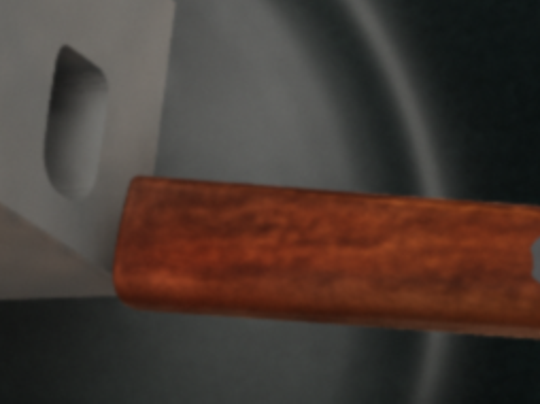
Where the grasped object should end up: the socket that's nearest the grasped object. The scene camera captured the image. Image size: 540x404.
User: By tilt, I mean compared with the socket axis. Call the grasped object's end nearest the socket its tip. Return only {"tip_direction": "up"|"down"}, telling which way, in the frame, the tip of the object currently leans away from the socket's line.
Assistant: {"tip_direction": "up"}

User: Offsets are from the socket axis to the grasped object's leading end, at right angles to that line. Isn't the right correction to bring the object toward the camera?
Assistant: Yes

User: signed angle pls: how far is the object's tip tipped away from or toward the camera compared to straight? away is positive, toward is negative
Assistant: +3°

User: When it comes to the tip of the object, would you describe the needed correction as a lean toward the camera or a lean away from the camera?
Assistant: Toward

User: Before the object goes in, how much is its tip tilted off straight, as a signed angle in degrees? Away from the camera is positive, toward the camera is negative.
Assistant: +3°

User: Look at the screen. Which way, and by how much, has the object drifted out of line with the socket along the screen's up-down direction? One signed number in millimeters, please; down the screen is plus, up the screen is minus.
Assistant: +15.9 mm

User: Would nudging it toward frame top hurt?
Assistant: No

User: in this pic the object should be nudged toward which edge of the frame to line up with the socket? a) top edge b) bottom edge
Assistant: a
